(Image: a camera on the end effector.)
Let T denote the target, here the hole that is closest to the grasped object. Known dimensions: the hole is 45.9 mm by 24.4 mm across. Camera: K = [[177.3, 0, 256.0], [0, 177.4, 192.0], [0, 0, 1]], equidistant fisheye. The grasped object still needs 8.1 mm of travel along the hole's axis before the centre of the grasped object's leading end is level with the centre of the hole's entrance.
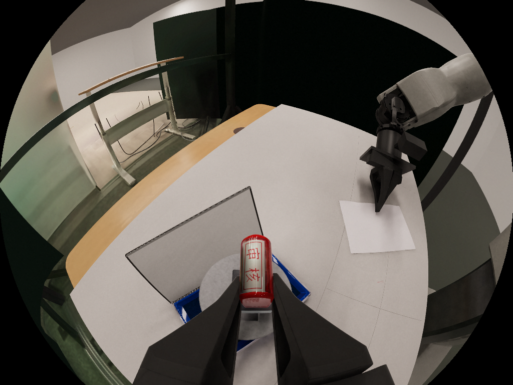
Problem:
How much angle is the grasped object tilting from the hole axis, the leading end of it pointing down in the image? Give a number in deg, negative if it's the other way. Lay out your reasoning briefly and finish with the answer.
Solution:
Leading end at (256, 286)
50 mm back along its center line: (256, 265)
If it were straight, that would be at (259, 268)
The difference has a component of 3.1 px up in the image
At about 1.63 px/mm, that's 3.1 / 1.63 = 1.9 mm
Its rear end leans asin(1.9 / 50) = 2° that way, so its leading end points down in the image
Answer: 2

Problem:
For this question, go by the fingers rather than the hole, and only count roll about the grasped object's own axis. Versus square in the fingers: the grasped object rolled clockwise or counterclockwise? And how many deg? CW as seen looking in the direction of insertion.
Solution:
1° counterclockwise

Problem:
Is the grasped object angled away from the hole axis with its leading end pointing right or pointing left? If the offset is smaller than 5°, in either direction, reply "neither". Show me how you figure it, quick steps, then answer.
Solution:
Leading end at (256, 286)
50 mm back along its center line: (256, 265)
If it were straight, that would be at (259, 268)
The difference has a component of 2.8 px left
At about 1.77 px/mm, that's 2.8 / 1.77 = 1.6 mm
Its rear end leans asin(1.6 / 50) = 2° that way, so its leading end points right
Answer: neither

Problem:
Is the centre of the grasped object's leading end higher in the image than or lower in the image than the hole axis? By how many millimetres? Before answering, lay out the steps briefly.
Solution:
Leading end at (256, 286), hole at (245, 294)
Gap along the axis ≈ 8.1 mm
Pushed straight in, it lands at (255, 288)
Its miss has a component of 6.2 px up in the image
Scale that way ≈ 1.1 px/mm
Offset = 6.2 / 1.1 = 5.6 mm
Answer: 5.6 mm higher

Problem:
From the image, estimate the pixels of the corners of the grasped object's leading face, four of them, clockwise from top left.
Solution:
(242, 262), (269, 262), (271, 312), (241, 313)

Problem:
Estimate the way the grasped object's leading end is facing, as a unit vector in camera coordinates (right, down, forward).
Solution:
[-0.01, 0.71, 0.71]

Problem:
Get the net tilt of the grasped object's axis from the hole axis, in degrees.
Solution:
3
